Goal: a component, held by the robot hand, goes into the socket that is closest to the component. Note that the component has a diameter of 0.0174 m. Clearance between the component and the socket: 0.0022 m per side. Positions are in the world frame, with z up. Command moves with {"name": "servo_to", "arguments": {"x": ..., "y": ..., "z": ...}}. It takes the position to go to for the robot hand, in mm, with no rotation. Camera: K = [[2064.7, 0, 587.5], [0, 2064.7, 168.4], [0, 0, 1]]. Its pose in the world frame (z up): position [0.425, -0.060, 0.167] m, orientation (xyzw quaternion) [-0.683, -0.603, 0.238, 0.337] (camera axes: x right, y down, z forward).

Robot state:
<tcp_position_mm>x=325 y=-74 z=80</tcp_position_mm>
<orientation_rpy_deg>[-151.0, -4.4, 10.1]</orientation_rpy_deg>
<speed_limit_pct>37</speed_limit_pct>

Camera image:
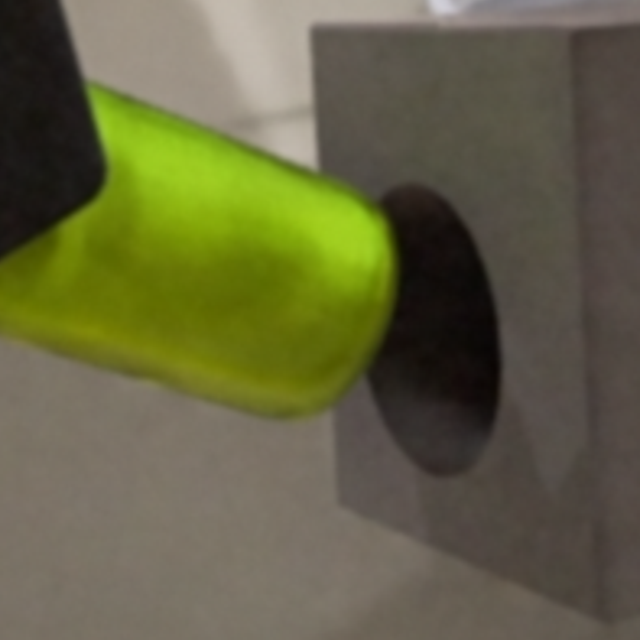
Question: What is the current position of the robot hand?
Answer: x=325 y=-74 z=80
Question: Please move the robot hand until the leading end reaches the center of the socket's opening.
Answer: {"name": "servo_to", "arguments": {"x": 324, "y": -67, "z": 76}}
